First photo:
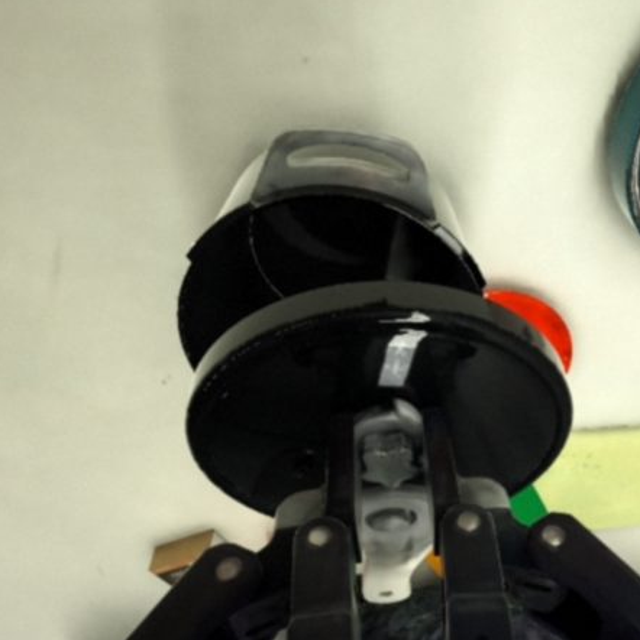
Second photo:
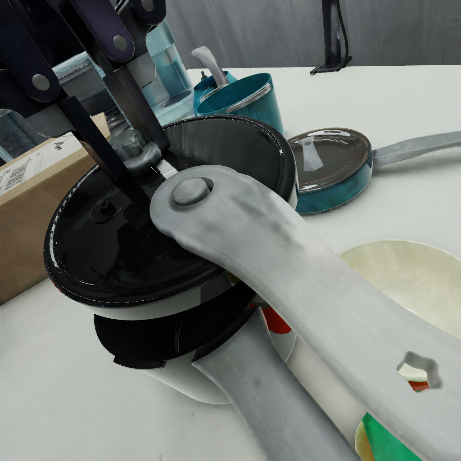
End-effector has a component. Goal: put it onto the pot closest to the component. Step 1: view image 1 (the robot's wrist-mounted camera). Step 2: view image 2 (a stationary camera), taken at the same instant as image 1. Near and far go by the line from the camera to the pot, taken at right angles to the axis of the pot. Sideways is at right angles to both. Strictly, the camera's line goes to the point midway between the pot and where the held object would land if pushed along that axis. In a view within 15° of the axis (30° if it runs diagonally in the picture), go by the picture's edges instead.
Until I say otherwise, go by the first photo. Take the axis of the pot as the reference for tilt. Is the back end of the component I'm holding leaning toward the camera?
No.
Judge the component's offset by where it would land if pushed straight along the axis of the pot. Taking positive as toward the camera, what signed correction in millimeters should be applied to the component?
+6 mm
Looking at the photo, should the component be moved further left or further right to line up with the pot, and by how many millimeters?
Further left, 17 mm
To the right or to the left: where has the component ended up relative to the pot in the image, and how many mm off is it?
To the right, 17 mm
